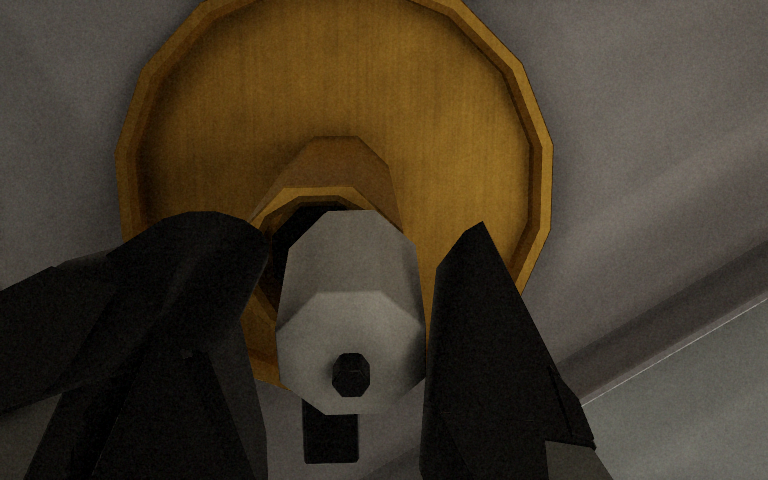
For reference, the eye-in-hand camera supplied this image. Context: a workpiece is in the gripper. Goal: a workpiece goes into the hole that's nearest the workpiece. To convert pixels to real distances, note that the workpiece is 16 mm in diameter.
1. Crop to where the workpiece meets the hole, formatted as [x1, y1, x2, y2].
[100, 60, 490, 450]
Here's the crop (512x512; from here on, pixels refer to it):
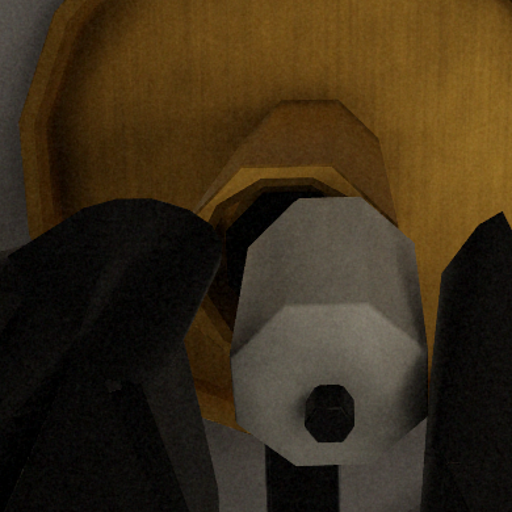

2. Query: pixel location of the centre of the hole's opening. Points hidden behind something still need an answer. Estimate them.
(290, 271)

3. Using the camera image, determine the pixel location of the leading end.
(332, 260)

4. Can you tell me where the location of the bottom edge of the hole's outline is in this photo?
(291, 358)

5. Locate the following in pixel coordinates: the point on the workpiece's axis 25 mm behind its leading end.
(329, 410)

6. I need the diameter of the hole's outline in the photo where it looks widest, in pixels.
183 px

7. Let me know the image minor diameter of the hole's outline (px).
174 px

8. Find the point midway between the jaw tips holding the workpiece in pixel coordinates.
(333, 275)

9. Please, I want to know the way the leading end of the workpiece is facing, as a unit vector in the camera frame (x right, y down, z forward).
[-0.02, -0.46, 0.89]

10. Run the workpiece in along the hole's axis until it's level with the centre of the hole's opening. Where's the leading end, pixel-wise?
(333, 248)

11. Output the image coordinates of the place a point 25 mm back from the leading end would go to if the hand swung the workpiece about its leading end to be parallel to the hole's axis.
(328, 340)

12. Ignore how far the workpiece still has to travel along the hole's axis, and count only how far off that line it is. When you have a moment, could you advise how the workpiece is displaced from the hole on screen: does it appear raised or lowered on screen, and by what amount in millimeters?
Raised, 3 mm

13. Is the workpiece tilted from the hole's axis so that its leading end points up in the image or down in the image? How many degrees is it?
up, 14.2 deg

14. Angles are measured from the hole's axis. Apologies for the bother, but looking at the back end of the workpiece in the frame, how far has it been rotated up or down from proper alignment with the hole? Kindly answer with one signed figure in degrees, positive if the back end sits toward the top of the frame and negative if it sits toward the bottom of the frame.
-14.2°
